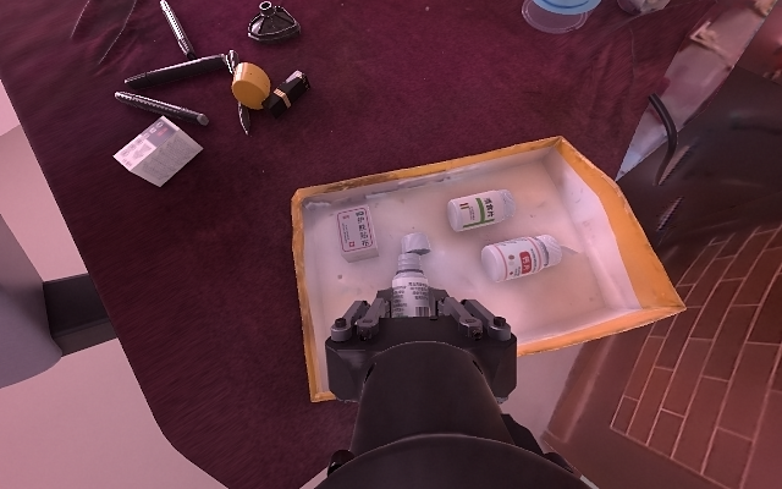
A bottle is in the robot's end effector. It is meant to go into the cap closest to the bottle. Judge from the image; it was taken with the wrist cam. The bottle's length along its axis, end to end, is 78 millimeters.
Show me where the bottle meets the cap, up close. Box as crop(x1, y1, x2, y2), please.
crop(350, 210, 480, 340)
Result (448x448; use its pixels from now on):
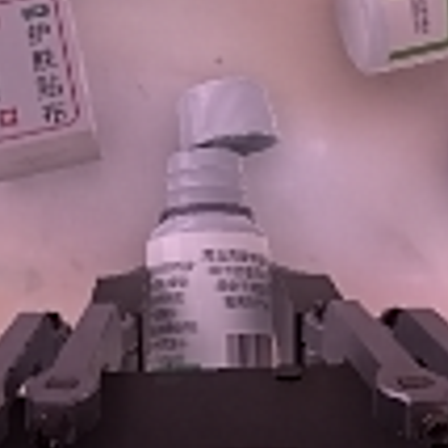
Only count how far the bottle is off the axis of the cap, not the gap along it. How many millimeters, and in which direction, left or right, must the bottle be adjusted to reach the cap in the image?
8.1 mm, right
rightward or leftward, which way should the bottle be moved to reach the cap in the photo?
rightward
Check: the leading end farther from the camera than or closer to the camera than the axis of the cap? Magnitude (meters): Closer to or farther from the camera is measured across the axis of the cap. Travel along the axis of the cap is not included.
Unclear from this view: somewhere between 0.0210 m closer and 0.0000 m. A closer look or another angle would help.
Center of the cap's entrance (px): (230, 147)
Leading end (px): (204, 159)
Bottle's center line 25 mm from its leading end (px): (207, 246)
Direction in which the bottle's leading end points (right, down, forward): [-0.01, -0.94, 0.35]
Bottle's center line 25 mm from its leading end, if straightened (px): (218, 247)
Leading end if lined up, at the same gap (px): (232, 158)
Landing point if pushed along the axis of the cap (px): (202, 149)
